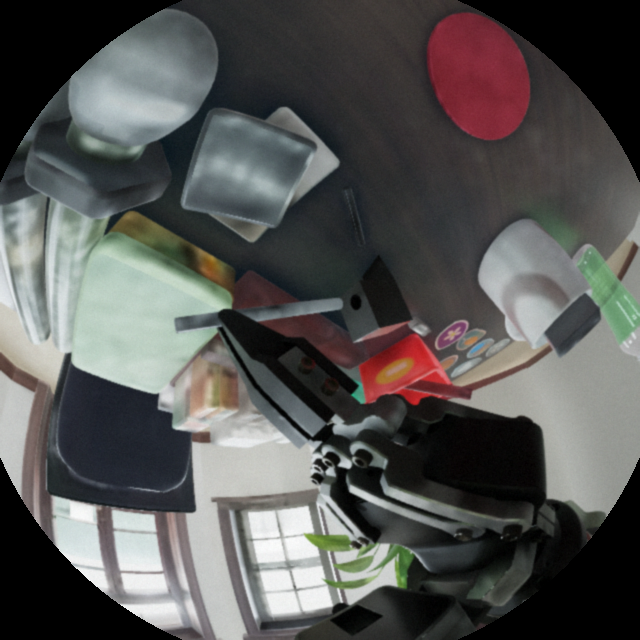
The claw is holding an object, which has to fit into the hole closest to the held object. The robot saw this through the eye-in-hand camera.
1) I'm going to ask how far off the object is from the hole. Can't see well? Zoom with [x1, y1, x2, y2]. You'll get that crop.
[290, 250, 390, 350]
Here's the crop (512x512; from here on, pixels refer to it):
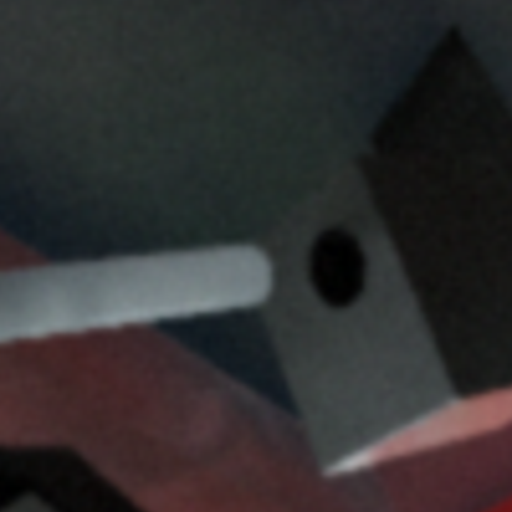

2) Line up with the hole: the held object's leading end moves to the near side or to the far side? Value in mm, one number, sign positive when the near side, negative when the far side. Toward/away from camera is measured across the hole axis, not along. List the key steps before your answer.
Leading end at (255, 274), hole at (336, 268)
Gap along the axis ≈ 8.4 mm
Pushed straight in, it lands at (312, 267)
Its miss has a component of 23.8 px to the far side
Scale that way ≈ 6.19 px/mm
Offset = 23.8 / 6.19 = 3.8 mm
=> +3.8

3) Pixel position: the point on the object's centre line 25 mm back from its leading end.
(56, 299)

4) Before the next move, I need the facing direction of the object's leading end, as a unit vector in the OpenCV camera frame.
[0.81, -0.13, 0.58]

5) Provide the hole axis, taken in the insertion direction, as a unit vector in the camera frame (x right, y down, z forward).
[0.81, -0.13, 0.57]
